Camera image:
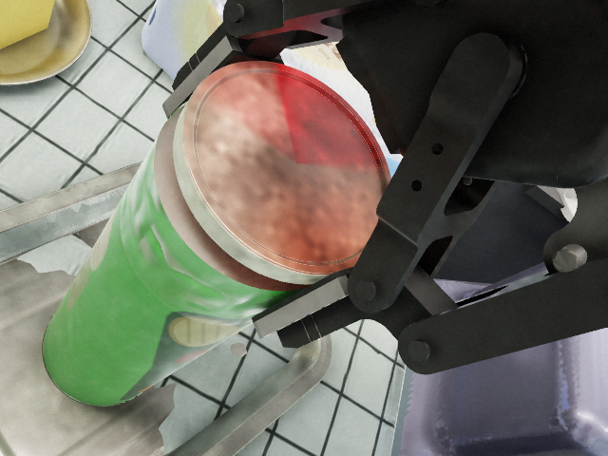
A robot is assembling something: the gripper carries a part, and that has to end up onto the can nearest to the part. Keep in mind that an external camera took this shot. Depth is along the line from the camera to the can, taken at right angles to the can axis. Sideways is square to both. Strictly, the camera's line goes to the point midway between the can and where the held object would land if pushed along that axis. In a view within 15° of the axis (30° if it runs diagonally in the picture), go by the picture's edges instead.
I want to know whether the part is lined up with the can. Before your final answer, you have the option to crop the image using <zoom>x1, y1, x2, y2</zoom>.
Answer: <zoom>20, 20, 370, 370</zoom>
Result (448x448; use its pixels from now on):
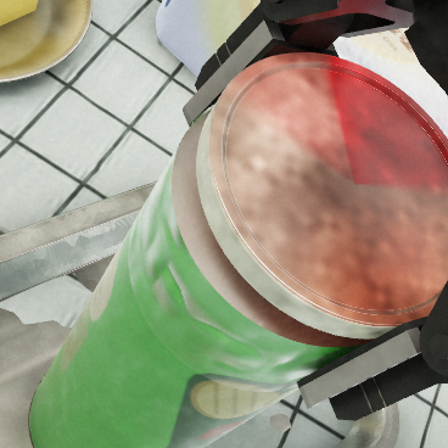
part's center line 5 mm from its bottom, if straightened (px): [352, 185]
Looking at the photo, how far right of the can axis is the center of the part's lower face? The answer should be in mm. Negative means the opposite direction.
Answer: 2.3
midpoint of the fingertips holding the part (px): [268, 252]
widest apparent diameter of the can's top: 288 px
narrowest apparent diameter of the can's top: 219 px
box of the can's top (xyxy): [170, 95, 426, 347]
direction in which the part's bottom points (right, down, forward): [-0.51, 0.40, 0.76]
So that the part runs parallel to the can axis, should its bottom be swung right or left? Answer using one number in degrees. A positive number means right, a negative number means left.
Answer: 0
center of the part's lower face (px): [341, 196]
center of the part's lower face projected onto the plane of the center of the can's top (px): [323, 214]
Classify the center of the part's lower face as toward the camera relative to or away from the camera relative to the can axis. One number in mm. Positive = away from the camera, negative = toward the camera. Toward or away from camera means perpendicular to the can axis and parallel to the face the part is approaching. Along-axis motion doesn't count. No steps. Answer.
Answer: 2.8
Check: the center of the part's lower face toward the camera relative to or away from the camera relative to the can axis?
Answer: away
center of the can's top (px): [310, 213]
